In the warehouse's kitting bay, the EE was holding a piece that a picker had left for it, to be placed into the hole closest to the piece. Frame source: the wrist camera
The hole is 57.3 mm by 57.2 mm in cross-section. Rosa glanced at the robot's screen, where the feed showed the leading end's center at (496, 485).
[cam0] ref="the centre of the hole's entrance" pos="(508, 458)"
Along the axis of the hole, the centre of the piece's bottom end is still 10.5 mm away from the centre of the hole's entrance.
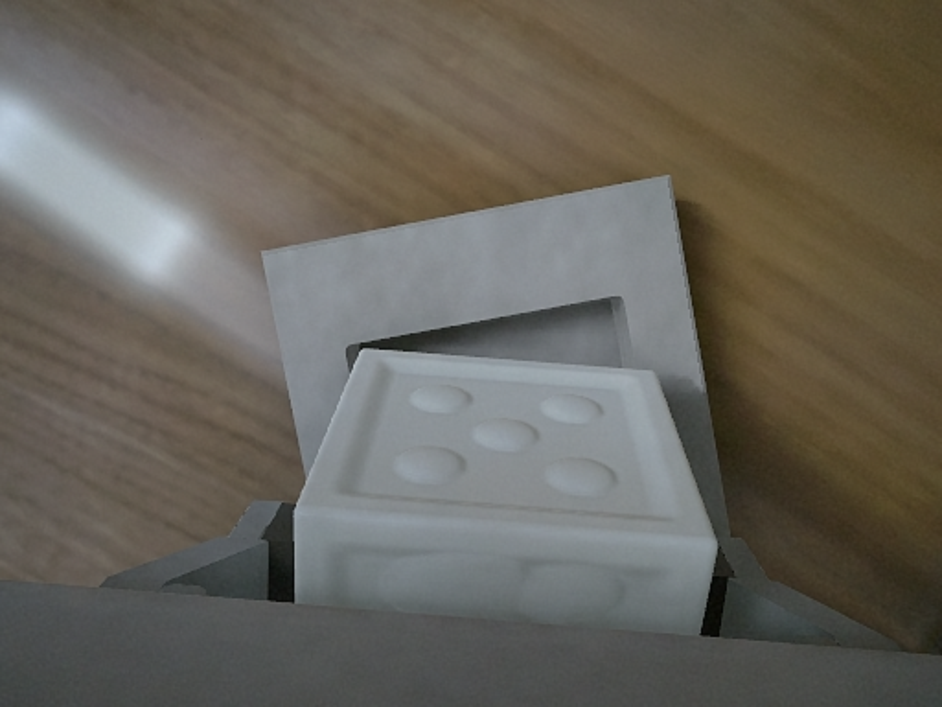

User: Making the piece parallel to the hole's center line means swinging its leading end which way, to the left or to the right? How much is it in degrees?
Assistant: left, 1°
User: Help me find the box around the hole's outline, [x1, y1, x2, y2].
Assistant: [344, 294, 670, 618]
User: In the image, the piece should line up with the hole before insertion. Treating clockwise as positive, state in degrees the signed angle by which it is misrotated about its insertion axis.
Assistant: +15°
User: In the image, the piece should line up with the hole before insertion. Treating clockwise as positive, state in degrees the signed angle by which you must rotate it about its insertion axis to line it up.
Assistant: -15°
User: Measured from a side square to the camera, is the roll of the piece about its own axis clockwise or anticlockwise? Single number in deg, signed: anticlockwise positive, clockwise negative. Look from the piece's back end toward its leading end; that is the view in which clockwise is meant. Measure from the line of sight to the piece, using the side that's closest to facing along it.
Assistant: -3
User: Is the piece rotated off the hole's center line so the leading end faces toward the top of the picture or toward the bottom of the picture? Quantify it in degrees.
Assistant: up, 19°
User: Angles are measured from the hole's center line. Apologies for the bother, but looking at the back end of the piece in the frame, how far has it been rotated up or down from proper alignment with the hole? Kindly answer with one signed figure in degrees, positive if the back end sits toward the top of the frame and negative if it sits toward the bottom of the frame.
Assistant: -19°
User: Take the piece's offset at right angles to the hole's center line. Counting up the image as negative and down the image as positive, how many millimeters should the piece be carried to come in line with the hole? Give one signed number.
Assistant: -3 mm
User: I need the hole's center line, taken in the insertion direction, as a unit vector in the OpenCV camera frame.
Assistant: [0.02, -0.07, 1.00]
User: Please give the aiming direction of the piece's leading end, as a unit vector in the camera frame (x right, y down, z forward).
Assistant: [0.04, -0.39, 0.92]
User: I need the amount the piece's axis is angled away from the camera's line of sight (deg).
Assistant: 32°
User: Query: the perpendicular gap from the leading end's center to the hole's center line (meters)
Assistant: 0.004 m
